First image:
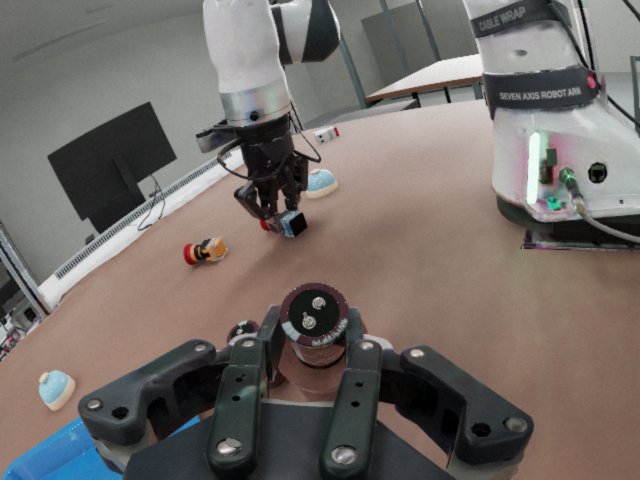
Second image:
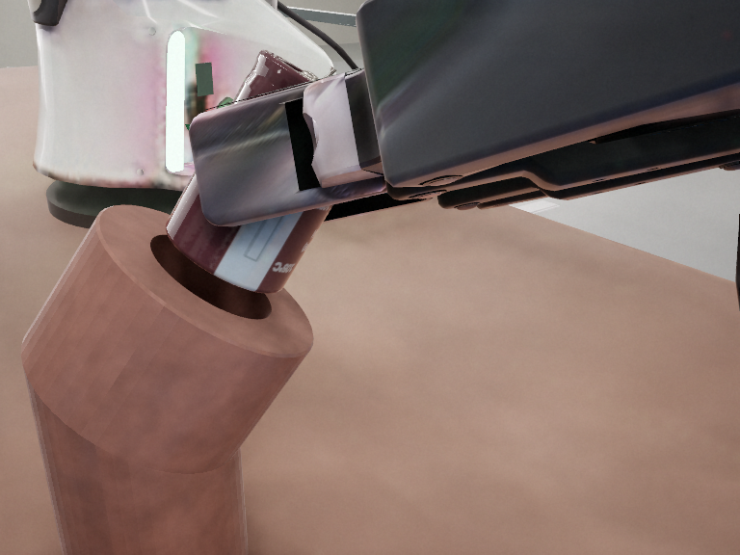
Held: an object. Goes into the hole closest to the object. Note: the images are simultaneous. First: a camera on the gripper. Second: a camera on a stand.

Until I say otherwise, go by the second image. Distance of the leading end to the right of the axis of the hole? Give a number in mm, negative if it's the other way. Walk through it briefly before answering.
Leading end at (224, 258), hole at (213, 275)
Gap along the axis ≈ 5.1 mm
Pushed straight in, it lands at (212, 275)
Its miss has a component of 0.5 px to the left
Scale that way ≈ 4.37 px/mm
Offset = 0.5 / 4.37 = 0.1 mm
Final answer: -0.1

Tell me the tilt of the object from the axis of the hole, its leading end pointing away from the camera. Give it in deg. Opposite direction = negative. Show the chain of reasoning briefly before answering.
If it were straight, the object would be seen about 72° from end-on
It's seen about 73° from end-on
Its back end leans 73 - 72 = 1° further from the camera, so its leading end points nearer to the camera
Final answer: -1

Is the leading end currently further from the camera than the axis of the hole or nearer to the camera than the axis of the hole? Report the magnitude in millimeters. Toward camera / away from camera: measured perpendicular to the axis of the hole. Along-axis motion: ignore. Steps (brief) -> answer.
Leading end at (224, 258), hole at (213, 275)
Gap along the axis ≈ 5.1 mm
Pushed straight in, it lands at (212, 275)
Its miss has a component of 0.0 px further from the camera
Scale that way ≈ 1.46 px/mm
Offset = 0.0 / 1.46 = 0.0 mm
Final answer: 0.0 mm

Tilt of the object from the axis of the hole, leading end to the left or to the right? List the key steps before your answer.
Leading end at (224, 258)
30 mm back along its center line: (288, 146)
If it were straight, that would be at (295, 150)
The difference has a component of 8.3 px to the left
At about 4.58 px/mm, that's 8.3 / 4.58 = 1.8 mm
Its back end leans asin(1.8 / 30) = 3° that way, so its leading end points to the right
Final answer: right
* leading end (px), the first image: (319, 340)
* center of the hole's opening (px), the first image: (319, 342)
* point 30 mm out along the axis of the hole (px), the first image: (317, 329)
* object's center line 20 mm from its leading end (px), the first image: (317, 329)
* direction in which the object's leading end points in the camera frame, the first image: [0.05, 0.55, 0.83]
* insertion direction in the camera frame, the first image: [0.04, 0.50, 0.87]
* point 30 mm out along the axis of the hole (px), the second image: (283, 170)
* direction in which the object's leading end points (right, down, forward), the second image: [-0.52, 0.82, 0.22]
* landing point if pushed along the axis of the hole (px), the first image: (319, 342)

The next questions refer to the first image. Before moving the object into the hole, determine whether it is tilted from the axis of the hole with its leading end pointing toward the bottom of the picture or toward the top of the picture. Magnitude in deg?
3° down

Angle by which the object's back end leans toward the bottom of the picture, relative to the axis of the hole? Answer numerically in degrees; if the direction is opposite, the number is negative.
-3
